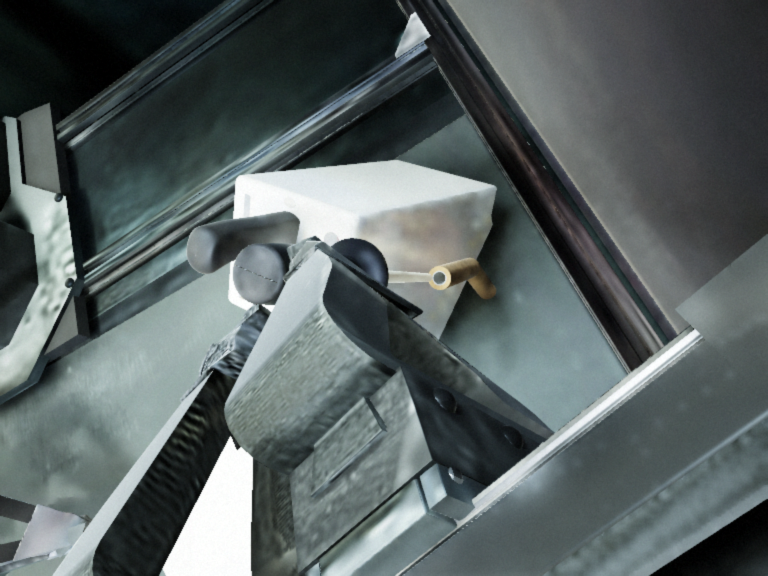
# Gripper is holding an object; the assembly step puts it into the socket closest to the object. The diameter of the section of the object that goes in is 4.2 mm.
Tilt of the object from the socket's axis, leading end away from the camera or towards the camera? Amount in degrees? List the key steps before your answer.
Leading end at [428, 277]
50 mm back along its center line: [387, 276]
If it were straight, that would be at [385, 291]
The difference has a component of 6.0 px towards the camera
At about 2.52 px/mm, that's 6.0 / 2.52 = 2.4 mm
Its rear end leans asin(2.4 / 50) = 3° that way, so its leading end points away from the camera
=> 3° away
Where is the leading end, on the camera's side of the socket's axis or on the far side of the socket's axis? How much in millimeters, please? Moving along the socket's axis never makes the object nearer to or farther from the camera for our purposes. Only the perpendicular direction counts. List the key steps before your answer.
Leading end at [428, 277], socket at [439, 278]
Gap along the axis ≈ 2.6 mm
Pushed straight in, it lands at [430, 277]
Its miss has a component of 7.9 px away from the camera
Scale that way ≈ 2.13 px/mm
Offset = 7.9 / 2.13 = 3.7 mm
=> 3.7 mm to the far side
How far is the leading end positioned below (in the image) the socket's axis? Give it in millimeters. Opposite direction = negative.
-1.7
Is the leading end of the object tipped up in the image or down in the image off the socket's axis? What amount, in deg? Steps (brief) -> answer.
Leading end at [428, 277]
50 mm back along its center line: [387, 276]
If it were straight, that would be at [385, 291]
The difference has a component of 13.3 px up in the image
At about 2.75 px/mm, that's 13.3 / 2.75 = 4.8 mm
Its rear end leans asin(4.8 / 50) = 6° that way, so its leading end points down in the image
=> 6° down
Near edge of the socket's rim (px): [445, 276]
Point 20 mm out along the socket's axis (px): [424, 283]
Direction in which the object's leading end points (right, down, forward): [0.38, -0.01, 0.93]
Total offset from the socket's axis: 4.1 mm
